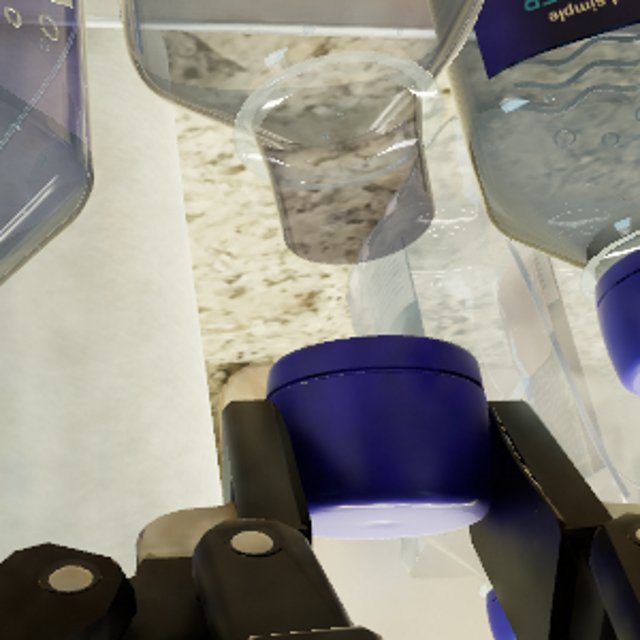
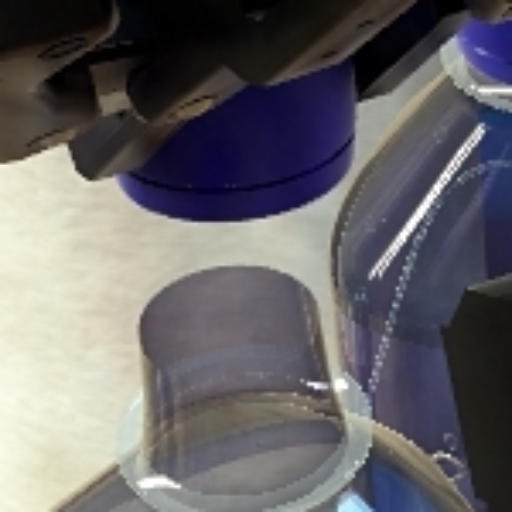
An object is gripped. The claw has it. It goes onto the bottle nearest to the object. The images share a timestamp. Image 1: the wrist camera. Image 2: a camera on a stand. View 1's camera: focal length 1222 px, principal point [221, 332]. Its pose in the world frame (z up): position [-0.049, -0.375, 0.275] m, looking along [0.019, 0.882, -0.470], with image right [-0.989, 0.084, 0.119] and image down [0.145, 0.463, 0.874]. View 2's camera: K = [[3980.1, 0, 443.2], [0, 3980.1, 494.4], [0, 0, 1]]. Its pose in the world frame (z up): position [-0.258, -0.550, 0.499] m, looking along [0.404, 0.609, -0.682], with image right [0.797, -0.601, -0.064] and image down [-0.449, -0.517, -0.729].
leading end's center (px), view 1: [371, 367]
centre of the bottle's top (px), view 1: [358, 225]
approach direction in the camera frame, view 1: [-0.12, -0.87, 0.47]
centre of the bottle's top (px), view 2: [229, 322]
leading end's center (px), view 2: [235, 168]
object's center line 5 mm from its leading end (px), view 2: [231, 131]
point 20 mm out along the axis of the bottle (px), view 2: [212, 198]
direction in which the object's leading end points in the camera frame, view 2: [0.07, 0.85, 0.53]
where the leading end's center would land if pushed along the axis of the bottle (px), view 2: [255, 323]
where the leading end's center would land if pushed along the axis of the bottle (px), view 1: [342, 219]
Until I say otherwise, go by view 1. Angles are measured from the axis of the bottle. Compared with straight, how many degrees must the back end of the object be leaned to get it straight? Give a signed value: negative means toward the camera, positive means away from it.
-8°
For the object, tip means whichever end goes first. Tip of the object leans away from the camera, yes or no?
No
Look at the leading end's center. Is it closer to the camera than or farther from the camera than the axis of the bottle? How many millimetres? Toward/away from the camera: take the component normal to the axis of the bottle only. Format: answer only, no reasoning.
closer, 2.5 mm
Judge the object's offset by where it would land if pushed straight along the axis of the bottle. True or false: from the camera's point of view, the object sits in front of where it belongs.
True
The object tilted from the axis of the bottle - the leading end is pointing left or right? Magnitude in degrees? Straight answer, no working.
right, 7°
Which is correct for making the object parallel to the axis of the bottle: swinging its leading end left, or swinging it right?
left
